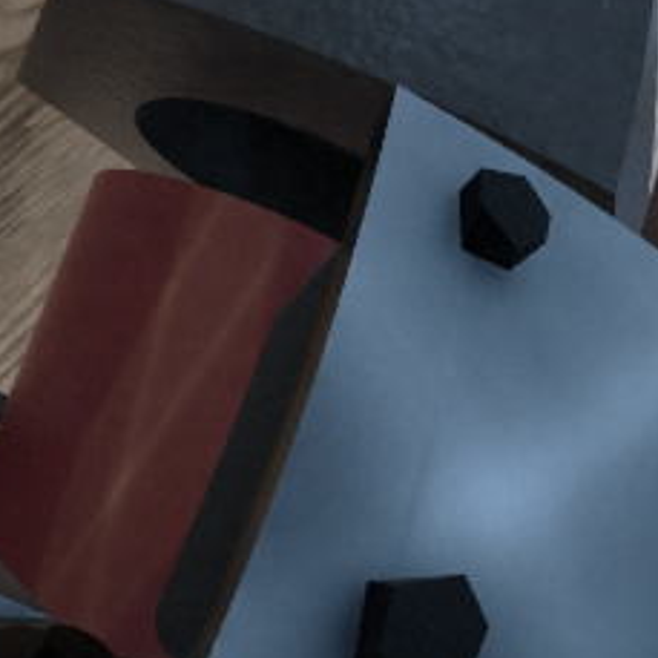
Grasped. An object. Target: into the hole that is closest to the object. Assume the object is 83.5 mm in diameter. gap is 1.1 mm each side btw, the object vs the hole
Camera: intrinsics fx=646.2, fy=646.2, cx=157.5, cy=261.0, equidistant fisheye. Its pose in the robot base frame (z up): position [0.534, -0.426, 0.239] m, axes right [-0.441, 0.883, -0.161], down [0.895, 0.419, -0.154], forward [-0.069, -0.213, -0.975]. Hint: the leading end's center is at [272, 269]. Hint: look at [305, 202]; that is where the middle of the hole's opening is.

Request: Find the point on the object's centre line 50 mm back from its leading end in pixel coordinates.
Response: [170, 485]
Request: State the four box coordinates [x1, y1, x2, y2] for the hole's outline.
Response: [134, 98, 484, 285]
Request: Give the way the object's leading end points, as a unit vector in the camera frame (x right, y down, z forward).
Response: [0.43, -0.89, 0.13]
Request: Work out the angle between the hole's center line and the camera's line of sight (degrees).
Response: 76 degrees
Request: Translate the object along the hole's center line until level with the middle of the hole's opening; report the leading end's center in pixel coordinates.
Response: [307, 194]
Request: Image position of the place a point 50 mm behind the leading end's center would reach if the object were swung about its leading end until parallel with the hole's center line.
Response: [167, 481]
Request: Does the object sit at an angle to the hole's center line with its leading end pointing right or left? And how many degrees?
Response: left, 1 degree
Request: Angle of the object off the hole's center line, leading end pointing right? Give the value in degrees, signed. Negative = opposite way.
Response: -1
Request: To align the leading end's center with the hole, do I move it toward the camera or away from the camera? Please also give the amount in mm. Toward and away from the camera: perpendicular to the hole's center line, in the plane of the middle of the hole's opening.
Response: Hard to tell from this view: somewhere between 2.0 mm away and 14.0 mm away. A closer look or another angle would help.
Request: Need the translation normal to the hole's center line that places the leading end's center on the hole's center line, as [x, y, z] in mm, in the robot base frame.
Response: [0.0, 0.0, -6.5]
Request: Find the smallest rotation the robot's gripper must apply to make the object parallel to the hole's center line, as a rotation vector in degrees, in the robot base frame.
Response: [0, 3, -1]
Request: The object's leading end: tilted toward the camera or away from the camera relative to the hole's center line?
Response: away
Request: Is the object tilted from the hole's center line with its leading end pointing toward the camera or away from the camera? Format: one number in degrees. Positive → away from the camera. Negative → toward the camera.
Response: +3
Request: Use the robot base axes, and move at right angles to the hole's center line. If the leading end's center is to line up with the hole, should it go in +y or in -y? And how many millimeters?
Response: 0.0 mm
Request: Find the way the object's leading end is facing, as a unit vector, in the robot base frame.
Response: [-1.00, -0.02, -0.05]
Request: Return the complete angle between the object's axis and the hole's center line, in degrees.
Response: 3 degrees
